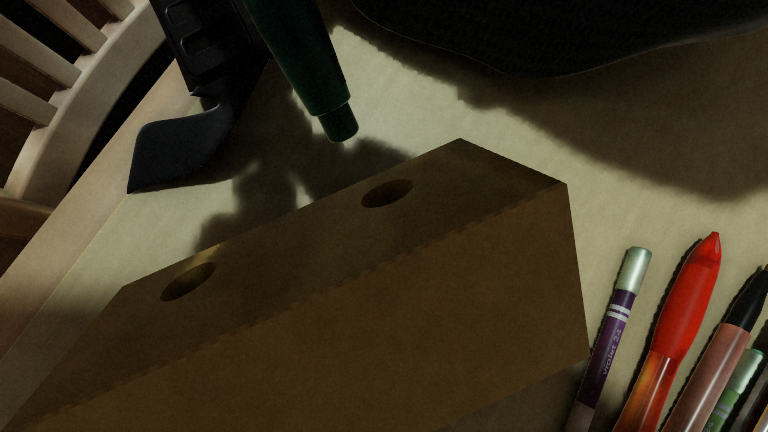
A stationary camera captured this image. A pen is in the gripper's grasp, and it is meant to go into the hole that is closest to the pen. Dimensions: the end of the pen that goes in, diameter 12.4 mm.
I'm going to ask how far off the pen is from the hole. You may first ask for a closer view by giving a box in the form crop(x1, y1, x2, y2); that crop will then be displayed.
crop(200, 0, 500, 300)
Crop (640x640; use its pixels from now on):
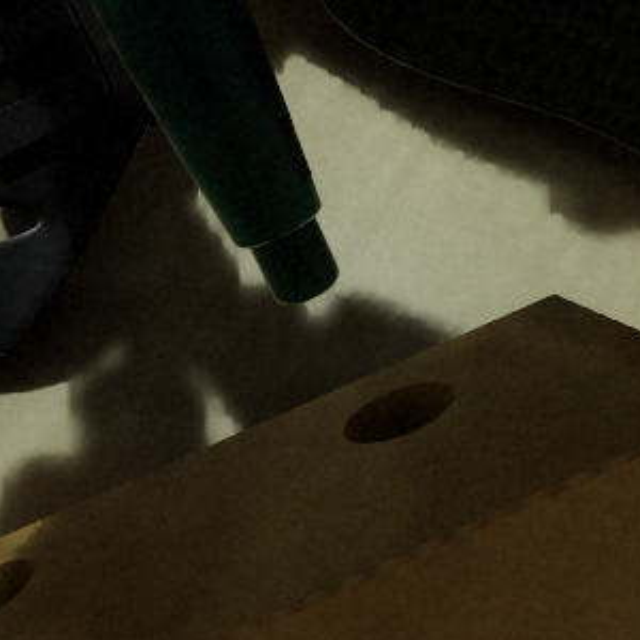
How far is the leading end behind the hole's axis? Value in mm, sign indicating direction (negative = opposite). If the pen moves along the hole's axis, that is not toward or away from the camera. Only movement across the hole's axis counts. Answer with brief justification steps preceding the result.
Leading end at [311, 293], hole at [398, 411]
Gap along the axis ≈ 14.2 mm
Pushed straight in, it lands at [357, 400]
Its miss has a component of 25.1 px away from the viewer
Scale that way ≈ 3.11 px/mm
Offset = 25.1 / 3.11 = 8.1 mm
So: 8.1
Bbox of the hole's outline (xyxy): [343, 381, 454, 443]
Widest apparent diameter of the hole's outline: 119 px
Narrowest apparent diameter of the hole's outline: 46 px
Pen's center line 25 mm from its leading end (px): [199, 62]
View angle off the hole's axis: 68 degrees
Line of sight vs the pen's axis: 77 degrees
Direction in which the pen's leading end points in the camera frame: [0.39, 0.80, 0.46]
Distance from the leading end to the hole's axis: 9.0 mm
